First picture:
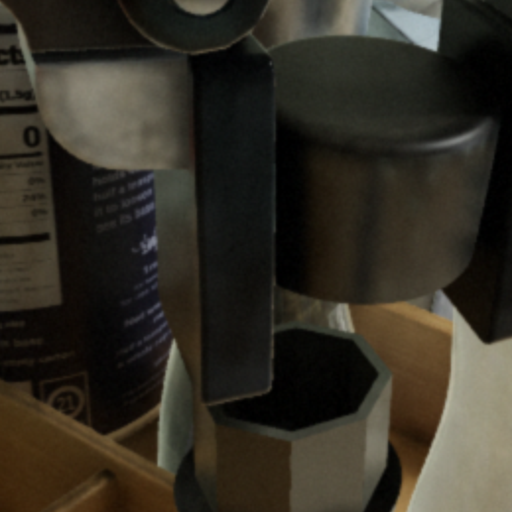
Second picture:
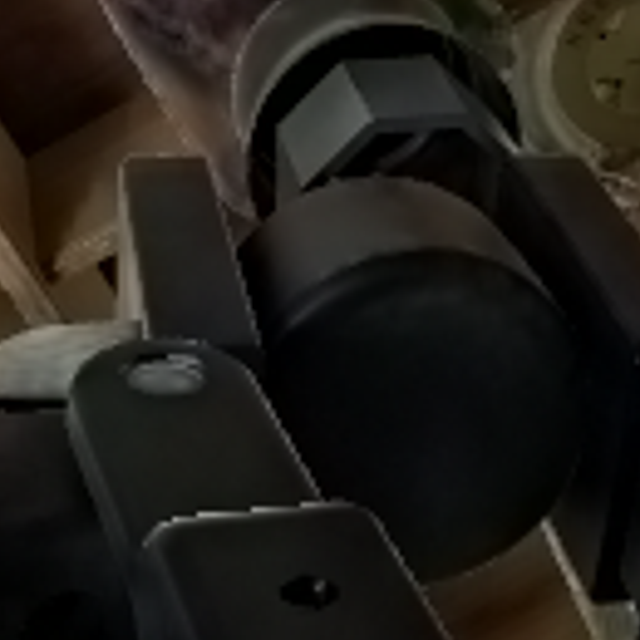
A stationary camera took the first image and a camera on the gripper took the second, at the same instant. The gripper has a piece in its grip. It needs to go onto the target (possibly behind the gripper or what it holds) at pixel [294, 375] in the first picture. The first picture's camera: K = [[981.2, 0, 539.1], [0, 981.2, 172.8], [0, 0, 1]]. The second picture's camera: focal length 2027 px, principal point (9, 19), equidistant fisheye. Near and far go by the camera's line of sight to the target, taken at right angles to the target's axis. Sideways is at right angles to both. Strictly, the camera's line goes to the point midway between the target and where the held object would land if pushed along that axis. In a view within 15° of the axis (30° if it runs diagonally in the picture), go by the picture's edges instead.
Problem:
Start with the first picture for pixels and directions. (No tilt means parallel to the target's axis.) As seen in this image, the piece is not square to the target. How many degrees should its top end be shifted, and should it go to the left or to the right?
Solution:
2.4 degrees, to the left

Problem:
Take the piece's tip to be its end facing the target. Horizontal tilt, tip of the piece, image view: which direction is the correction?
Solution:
Right

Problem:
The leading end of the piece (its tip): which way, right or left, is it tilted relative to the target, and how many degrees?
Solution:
Left, 2.4°

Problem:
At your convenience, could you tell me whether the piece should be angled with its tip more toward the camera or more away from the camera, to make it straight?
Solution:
Toward

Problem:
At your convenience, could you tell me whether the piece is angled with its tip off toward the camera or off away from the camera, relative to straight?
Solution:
Away

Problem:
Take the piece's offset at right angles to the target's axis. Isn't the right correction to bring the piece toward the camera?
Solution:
Yes

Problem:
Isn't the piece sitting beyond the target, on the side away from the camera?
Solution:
Yes

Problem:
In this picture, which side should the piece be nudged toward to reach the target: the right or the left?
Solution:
It should be nudged toward the left.
